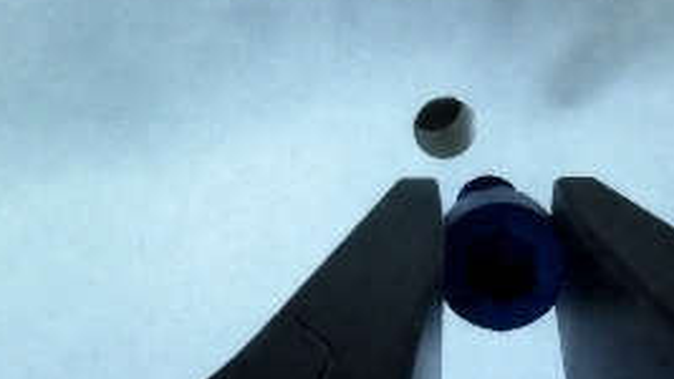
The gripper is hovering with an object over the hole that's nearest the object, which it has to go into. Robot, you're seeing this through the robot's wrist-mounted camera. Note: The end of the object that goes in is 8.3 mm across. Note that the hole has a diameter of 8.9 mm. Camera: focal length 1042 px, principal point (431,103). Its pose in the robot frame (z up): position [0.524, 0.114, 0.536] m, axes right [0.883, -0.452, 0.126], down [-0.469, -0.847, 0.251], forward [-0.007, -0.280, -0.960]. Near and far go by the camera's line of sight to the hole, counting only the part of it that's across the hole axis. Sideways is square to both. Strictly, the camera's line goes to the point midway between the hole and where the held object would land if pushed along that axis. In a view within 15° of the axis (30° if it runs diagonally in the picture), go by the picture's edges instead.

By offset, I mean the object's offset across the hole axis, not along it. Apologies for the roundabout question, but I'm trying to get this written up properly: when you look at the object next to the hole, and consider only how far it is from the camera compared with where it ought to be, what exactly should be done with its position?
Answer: Move it closer to the camera

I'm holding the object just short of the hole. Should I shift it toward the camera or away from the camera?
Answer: I should shift it toward the camera.

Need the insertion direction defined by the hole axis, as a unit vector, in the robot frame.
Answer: [0.00, 0.00, -1.00]

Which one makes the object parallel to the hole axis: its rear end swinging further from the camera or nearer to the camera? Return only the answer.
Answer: Further

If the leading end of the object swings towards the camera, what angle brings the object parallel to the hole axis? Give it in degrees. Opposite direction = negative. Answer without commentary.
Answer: 10.9

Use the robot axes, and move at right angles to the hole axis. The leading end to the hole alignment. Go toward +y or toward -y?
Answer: +y

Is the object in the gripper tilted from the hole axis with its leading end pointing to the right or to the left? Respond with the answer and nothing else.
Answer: Right

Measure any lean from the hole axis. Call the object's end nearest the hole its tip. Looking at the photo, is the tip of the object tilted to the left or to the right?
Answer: To the right.

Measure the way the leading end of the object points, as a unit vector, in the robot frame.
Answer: [0.05, -0.19, -0.98]

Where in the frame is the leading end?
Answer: (488,207)

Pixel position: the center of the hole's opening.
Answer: (445,128)

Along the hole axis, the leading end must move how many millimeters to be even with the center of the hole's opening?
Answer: 20.7 mm

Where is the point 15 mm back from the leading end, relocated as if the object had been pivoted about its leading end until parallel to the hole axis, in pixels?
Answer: (512,254)

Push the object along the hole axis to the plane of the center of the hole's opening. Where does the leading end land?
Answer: (462,157)
